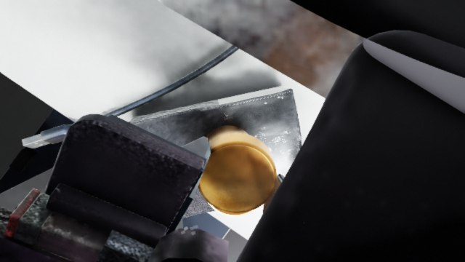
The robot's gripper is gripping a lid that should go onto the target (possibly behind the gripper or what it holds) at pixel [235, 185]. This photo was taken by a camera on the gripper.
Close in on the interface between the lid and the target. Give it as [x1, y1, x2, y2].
[150, 80, 320, 250]
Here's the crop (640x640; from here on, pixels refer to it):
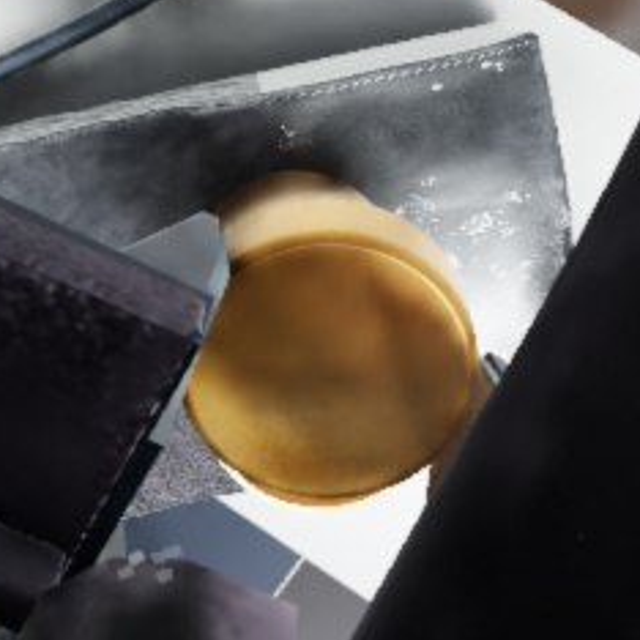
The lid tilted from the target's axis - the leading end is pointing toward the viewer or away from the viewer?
Toward
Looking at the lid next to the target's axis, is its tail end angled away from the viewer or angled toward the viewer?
Away
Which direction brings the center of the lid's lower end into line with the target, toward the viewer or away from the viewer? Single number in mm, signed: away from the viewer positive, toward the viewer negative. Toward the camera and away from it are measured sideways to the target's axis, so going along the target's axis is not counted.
9.8
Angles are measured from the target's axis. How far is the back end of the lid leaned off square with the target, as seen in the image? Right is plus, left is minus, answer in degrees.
-6°
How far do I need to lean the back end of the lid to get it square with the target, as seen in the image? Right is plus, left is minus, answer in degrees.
6°
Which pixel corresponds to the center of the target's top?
(324, 396)
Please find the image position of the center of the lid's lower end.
(326, 331)
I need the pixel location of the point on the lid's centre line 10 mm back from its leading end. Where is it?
(327, 373)
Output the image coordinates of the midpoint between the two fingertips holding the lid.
(330, 321)
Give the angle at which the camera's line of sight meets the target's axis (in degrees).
21
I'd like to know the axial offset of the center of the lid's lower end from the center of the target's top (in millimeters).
5.6
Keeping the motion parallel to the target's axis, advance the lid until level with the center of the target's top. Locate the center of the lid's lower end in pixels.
(322, 317)
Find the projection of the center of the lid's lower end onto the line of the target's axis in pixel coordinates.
(328, 413)
